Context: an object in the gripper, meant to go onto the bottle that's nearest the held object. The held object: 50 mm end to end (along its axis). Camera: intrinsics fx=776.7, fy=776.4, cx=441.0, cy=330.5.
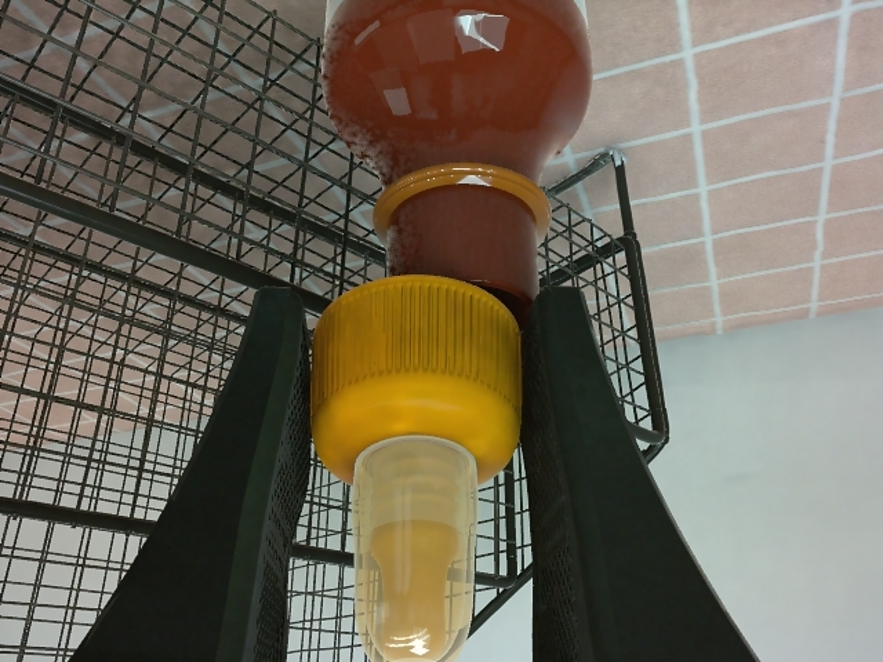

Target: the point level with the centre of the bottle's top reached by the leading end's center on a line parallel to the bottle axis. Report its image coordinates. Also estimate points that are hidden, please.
[417, 319]
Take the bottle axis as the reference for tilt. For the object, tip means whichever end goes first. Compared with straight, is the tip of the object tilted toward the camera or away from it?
The tip is tilted 12° away from the camera.
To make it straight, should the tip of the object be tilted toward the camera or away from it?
The tip should be tilted 12° toward the camera.
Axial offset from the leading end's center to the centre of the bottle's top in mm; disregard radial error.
4 mm
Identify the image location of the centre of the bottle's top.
[463, 318]
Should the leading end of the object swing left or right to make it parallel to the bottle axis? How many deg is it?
1 degree right
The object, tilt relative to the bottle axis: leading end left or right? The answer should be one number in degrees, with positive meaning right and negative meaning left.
-1
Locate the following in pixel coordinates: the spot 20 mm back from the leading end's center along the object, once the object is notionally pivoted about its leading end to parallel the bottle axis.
[416, 467]
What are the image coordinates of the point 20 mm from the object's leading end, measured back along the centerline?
[417, 455]
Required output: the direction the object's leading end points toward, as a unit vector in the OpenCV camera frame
[-0.02, -0.77, 0.63]
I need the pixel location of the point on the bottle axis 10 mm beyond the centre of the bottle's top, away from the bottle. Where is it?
[464, 376]
